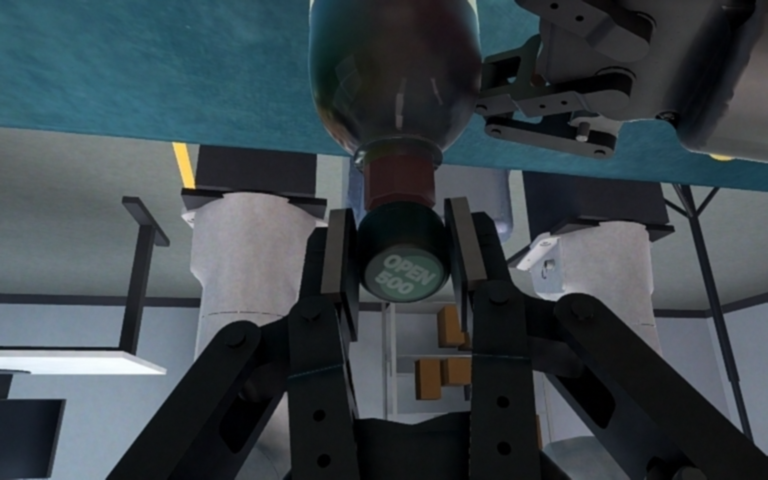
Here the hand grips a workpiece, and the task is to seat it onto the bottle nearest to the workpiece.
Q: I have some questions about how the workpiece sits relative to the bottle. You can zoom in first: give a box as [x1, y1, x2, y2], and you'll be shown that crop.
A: [320, 150, 480, 310]
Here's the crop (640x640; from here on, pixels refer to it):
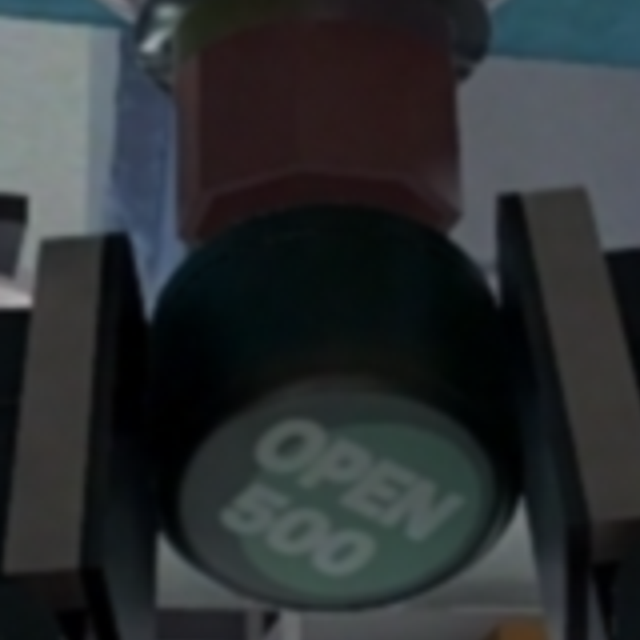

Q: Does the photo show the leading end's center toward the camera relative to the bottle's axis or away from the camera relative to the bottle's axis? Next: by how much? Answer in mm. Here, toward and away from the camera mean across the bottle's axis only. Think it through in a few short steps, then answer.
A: Leading end at (324, 339), bottle at (317, 227)
Gap along the axis ≈ 10.2 mm
Pushed straight on, it lands at (321, 228)
Its miss has a component of 1.2 px away from the camera
Scale that way ≈ 4.8 px/mm
Offset = 1.2 / 4.8 = 0.2 mm
Answer: away, 0.2 mm

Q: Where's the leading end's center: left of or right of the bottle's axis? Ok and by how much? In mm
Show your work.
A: Leading end at (324, 339), bottle at (317, 227)
Gap along the axis ≈ 10.2 mm
Pushed straight on, it lands at (321, 228)
Its miss has a component of 3.6 px right
Scale that way ≈ 11.65 px/mm
Offset = 3.6 / 11.65 = 0.3 mm
Answer: right, 0.3 mm

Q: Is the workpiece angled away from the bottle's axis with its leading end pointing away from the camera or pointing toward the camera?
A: away

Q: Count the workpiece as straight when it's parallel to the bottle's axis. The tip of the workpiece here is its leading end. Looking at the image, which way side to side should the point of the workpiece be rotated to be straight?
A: Right

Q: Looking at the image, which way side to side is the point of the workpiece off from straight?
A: Left

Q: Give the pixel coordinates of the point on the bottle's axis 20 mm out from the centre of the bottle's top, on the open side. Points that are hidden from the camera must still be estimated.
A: (323, 449)

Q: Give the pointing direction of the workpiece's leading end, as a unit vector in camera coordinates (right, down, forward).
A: [-0.02, -0.68, 0.74]
